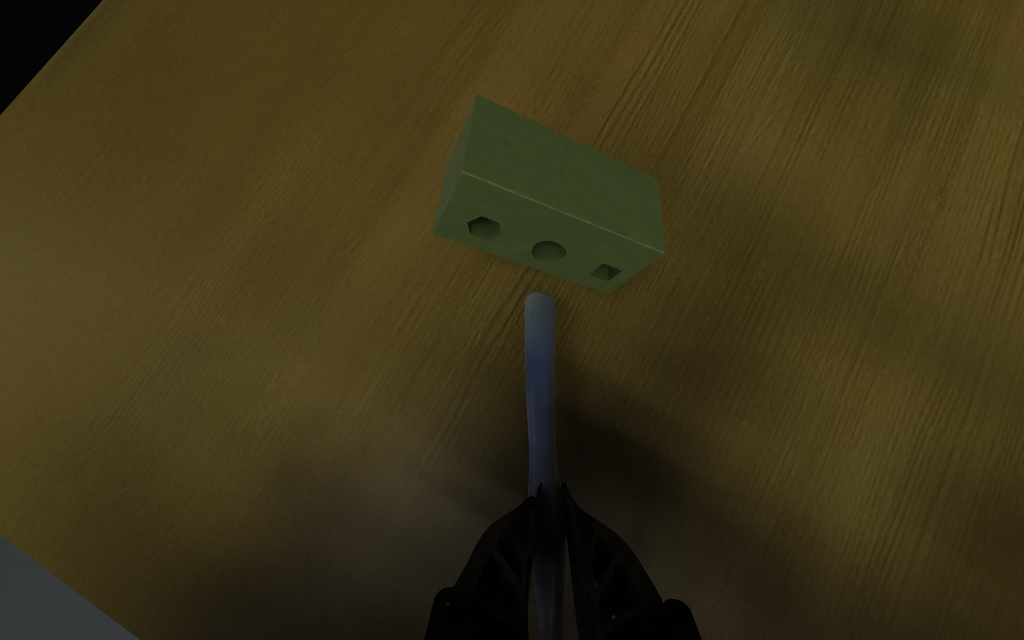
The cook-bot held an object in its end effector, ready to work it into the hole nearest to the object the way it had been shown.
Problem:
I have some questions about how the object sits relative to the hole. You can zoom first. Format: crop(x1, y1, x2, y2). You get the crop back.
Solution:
crop(450, 200, 670, 420)
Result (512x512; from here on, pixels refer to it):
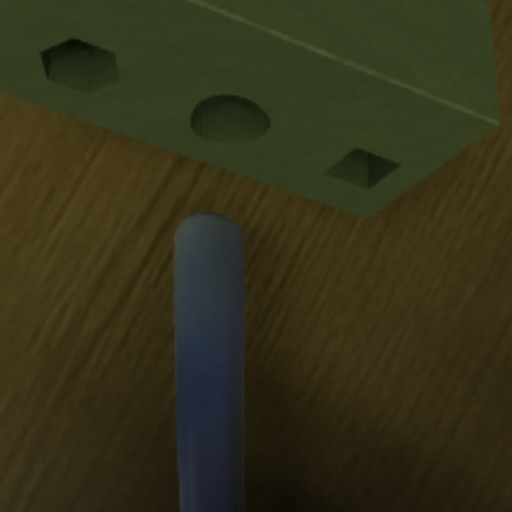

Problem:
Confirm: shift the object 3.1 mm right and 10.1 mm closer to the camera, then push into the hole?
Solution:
No. Swing the object's back end 5° left, pivoting on its leading end. Then make that move, and guide it straight in.

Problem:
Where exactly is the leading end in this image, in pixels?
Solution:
(206, 222)

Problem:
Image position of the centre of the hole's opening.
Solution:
(228, 120)

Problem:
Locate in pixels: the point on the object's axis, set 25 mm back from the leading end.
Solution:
(209, 330)

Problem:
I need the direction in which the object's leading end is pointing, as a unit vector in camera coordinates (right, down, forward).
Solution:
[0.01, -0.89, 0.45]

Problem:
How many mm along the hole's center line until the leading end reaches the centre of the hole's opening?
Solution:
19.5 mm

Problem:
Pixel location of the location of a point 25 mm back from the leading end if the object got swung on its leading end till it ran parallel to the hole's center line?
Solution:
(199, 329)

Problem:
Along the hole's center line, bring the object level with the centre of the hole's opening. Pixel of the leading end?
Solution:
(212, 147)

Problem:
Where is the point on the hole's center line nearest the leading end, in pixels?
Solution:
(223, 198)
